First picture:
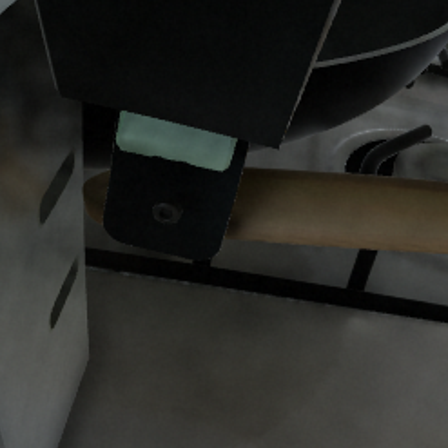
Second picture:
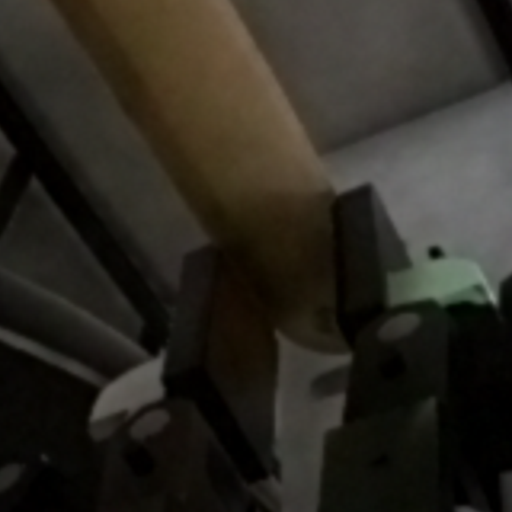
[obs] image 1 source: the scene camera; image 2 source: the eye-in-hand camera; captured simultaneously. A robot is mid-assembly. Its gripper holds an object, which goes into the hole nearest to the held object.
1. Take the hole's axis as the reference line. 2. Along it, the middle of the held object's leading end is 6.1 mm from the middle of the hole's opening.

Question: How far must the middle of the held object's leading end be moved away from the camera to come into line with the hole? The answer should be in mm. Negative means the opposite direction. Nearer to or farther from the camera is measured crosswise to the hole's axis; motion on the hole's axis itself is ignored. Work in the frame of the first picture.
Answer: -1.6
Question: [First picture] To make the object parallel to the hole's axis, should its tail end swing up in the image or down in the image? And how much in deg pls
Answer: 8° down
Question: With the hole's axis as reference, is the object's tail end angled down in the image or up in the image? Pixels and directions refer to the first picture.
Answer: up
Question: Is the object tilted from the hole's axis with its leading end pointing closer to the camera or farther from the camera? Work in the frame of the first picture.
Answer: farther
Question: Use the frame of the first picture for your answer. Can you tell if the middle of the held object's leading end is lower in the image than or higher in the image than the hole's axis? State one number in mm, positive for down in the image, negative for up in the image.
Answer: 0.8
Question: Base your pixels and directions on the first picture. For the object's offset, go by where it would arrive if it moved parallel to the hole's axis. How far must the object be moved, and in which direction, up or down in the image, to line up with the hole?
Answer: 0.8 mm up
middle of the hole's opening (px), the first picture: (57, 186)
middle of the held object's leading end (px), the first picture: (86, 194)
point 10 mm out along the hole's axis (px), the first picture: (102, 194)
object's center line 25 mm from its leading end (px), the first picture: (202, 198)
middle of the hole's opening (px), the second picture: (366, 370)
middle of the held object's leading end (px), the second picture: (348, 341)
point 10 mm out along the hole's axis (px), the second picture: (344, 328)
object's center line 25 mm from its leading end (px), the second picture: (288, 246)
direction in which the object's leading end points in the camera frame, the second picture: [0.38, 0.57, 0.73]
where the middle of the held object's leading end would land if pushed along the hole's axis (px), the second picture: (361, 366)
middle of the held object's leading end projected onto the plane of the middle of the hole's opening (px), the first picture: (59, 189)
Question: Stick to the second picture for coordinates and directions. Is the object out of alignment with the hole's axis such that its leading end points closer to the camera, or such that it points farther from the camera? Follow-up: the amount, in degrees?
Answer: 10° farther
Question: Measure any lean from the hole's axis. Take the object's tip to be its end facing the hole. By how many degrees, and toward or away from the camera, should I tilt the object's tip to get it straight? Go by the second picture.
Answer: 10 degrees, toward the camera.
